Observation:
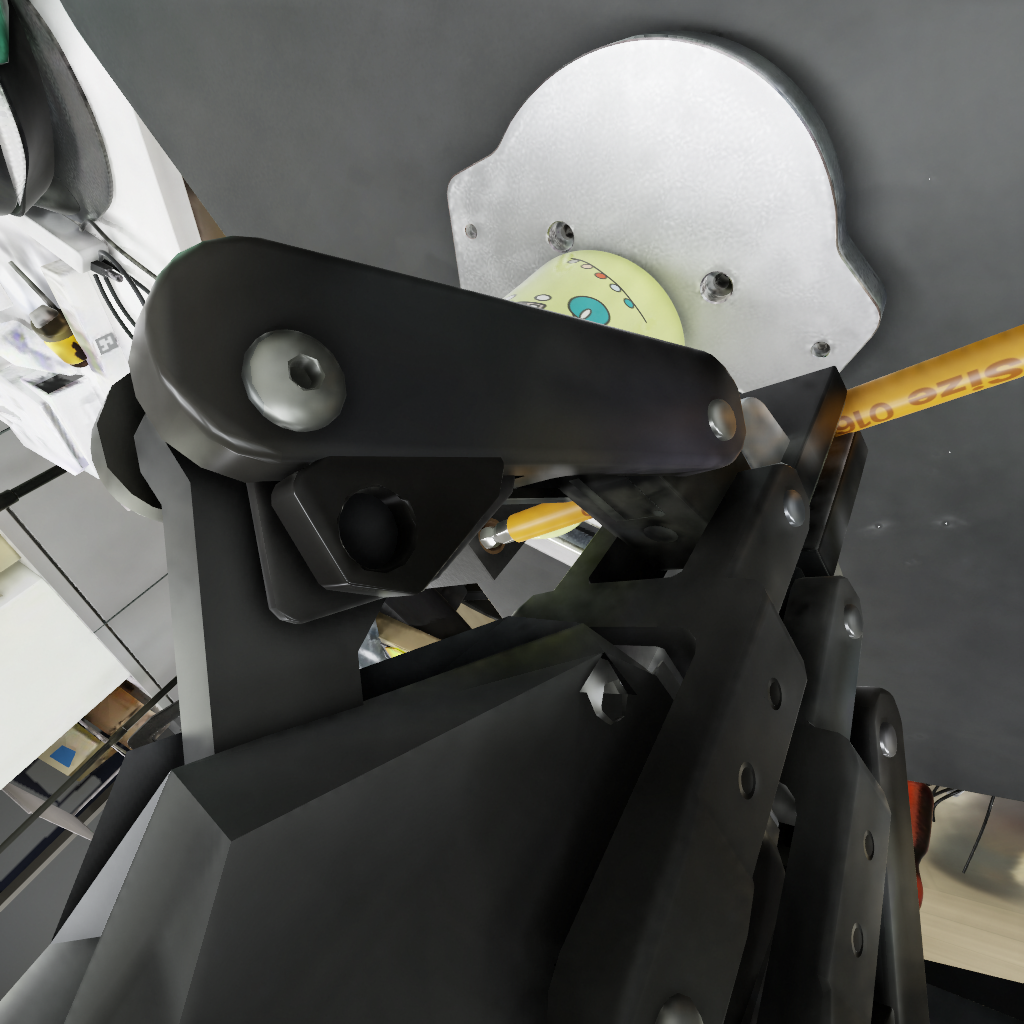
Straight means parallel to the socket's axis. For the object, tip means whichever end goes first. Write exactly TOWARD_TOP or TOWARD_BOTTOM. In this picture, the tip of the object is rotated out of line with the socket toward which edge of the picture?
TOWARD_BOTTOM
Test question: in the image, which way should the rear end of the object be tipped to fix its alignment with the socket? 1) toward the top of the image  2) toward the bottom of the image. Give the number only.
2
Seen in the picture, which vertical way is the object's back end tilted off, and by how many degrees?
Up, 7°
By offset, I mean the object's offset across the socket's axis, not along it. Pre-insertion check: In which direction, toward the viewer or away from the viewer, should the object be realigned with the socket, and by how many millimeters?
Away from the viewer, 3.7 mm
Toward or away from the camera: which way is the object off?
Toward the camera
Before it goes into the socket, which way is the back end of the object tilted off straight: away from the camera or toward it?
The back end is tilted 9° away from the camera.
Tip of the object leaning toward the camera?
Yes
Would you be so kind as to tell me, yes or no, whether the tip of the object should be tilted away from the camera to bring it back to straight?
Yes
